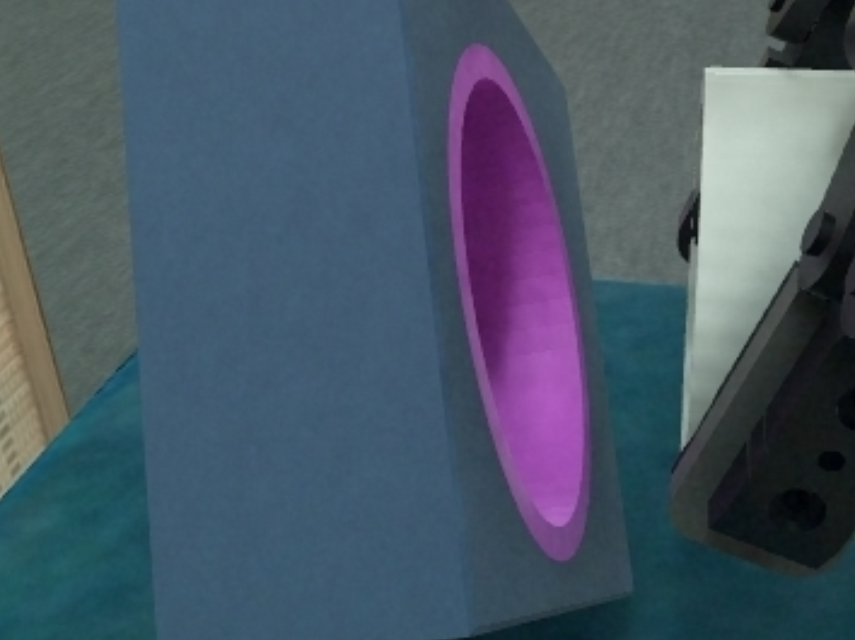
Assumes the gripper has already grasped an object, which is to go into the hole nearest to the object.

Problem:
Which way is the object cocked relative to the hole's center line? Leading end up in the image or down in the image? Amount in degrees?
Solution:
up, 12.6°

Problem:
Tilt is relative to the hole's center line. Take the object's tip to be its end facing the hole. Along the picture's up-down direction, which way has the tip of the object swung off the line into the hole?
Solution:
Upward

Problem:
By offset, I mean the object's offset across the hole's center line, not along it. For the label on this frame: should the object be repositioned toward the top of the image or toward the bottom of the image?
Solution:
Top

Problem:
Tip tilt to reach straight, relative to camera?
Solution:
6.2° away from the camera.

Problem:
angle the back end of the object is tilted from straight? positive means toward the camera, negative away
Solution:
-6.2°
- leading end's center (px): [691, 296]
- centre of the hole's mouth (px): [529, 300]
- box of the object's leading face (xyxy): [679, 67, 704, 524]
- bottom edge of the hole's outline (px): [567, 522]
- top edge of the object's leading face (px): [703, 69]
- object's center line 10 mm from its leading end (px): [761, 300]
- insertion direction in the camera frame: [-0.96, 0.16, 0.24]
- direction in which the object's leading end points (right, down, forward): [-0.99, -0.05, 0.13]
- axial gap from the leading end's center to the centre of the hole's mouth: 23 mm
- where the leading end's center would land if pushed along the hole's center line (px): [537, 322]
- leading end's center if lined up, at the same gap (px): [685, 274]
